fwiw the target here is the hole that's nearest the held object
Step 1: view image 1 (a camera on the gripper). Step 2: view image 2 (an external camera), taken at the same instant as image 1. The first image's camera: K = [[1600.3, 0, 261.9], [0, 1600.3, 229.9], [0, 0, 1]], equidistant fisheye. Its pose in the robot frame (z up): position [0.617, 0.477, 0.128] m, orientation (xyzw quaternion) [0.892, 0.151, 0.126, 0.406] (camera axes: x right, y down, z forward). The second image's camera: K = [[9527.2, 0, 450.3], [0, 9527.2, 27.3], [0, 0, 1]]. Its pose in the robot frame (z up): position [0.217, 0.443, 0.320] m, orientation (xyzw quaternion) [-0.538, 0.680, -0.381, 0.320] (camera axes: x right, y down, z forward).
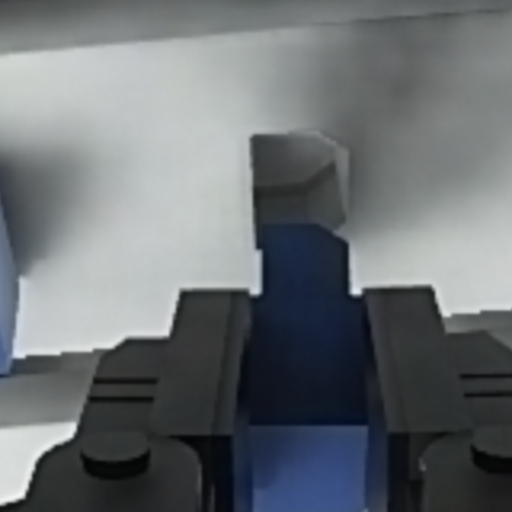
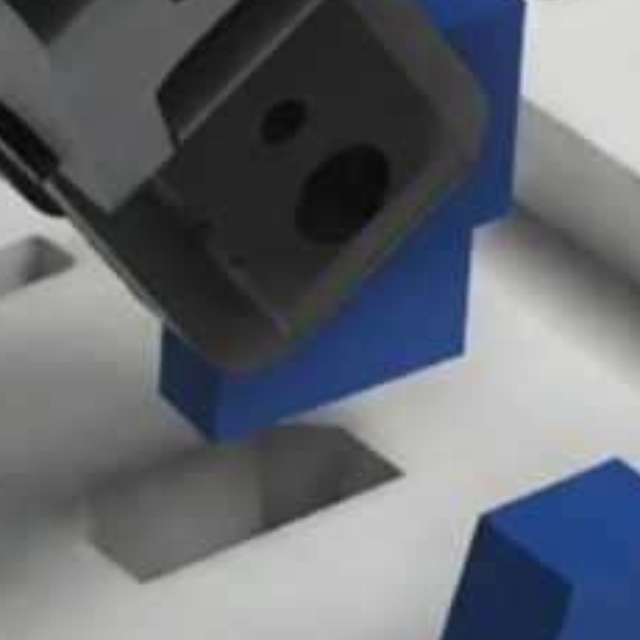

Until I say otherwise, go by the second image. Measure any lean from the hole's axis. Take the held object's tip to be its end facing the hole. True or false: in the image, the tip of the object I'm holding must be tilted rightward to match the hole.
True
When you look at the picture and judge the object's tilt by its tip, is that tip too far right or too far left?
The tip is too far left.
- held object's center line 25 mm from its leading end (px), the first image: (307, 477)
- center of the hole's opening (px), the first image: (300, 192)
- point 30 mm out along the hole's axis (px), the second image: (205, 49)
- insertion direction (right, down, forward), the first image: [-0.10, -0.76, 0.64]
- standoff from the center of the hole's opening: 7.3 mm
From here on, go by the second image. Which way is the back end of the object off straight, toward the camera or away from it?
Toward the camera, by 4°.
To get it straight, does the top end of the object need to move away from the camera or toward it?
Away
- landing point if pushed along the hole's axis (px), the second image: (300, 463)
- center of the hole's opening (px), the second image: (224, 489)
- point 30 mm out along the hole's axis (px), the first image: (336, 424)
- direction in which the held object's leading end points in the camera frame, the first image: [0.00, -0.79, 0.62]
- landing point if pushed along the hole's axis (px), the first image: (296, 222)
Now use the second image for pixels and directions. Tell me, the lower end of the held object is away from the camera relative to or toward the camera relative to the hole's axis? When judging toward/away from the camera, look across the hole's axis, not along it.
away
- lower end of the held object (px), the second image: (296, 358)
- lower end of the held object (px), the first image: (304, 274)
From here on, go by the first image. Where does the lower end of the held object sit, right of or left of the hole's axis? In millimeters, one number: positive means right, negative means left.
-0.9
